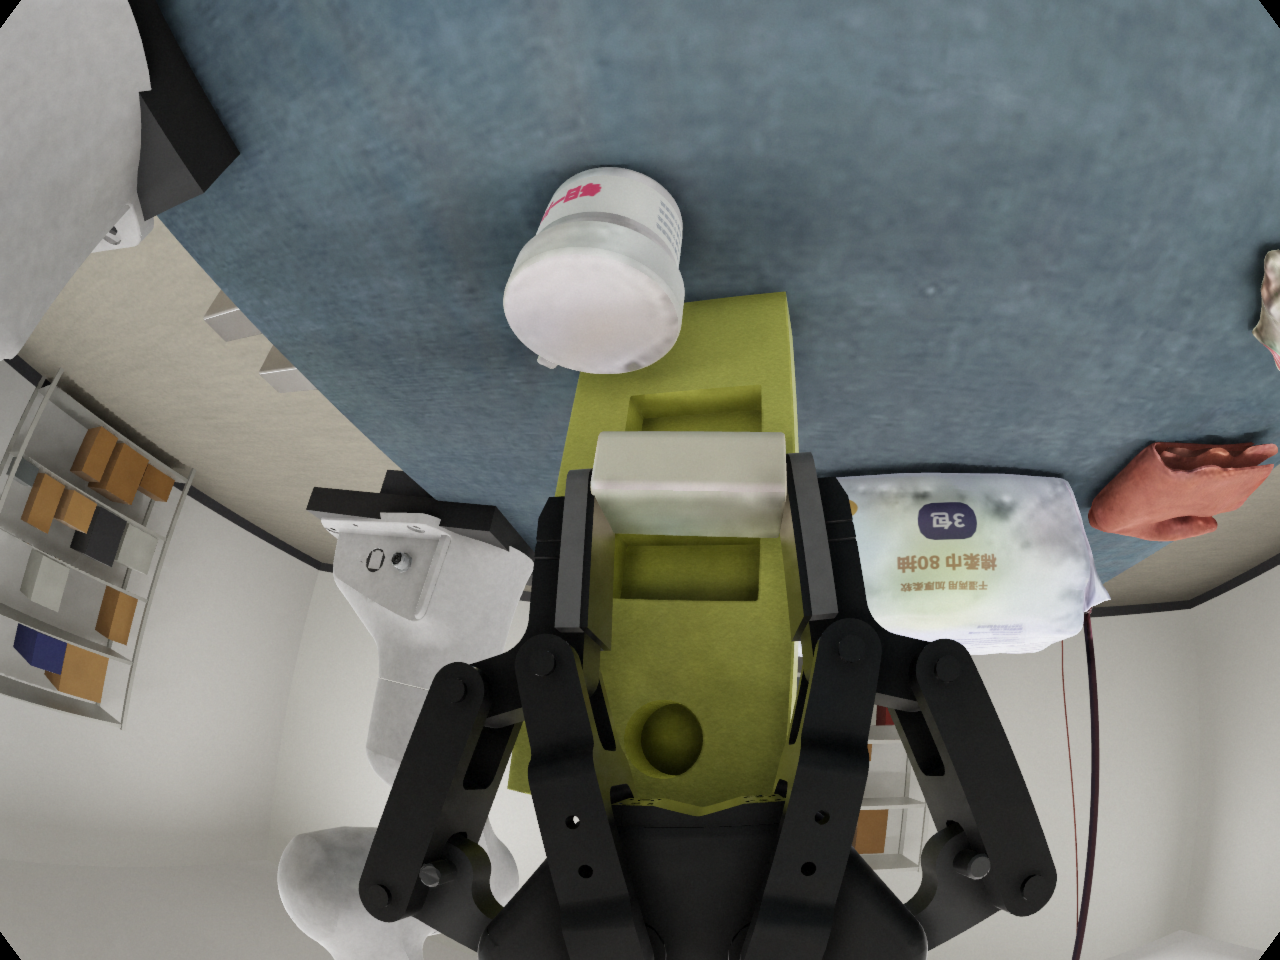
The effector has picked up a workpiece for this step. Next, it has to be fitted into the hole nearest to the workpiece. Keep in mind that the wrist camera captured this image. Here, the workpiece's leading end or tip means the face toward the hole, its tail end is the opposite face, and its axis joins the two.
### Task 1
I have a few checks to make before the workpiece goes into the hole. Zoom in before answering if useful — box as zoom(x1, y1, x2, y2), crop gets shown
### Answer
zoom(490, 370, 850, 730)
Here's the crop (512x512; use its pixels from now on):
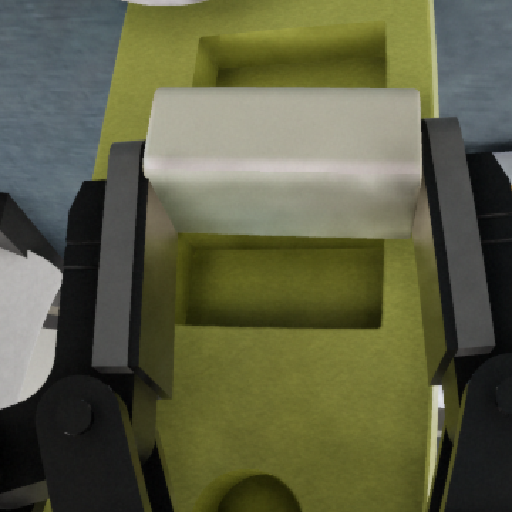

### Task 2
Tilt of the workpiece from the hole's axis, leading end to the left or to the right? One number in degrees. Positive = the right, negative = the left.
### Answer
-9

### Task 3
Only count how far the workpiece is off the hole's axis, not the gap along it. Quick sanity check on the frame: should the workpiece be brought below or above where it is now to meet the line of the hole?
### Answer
Below

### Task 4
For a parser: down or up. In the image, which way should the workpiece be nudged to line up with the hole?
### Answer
down

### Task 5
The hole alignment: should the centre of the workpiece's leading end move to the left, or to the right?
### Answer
left

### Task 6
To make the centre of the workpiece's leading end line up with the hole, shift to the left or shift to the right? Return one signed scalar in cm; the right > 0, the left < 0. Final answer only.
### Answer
-1.09

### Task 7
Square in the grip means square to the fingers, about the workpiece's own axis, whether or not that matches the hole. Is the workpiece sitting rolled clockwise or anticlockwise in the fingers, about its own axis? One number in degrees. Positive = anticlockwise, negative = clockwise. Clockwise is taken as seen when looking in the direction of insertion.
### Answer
-6
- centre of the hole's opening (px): (270, 275)
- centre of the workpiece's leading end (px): (293, 198)
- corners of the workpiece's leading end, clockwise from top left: (185, 157), (409, 160), (410, 242), (175, 235)
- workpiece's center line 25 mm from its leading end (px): (282, 126)
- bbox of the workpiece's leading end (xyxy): [175, 157, 410, 242]
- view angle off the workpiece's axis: 25°
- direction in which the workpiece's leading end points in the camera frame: [0.16, 0.47, 0.87]
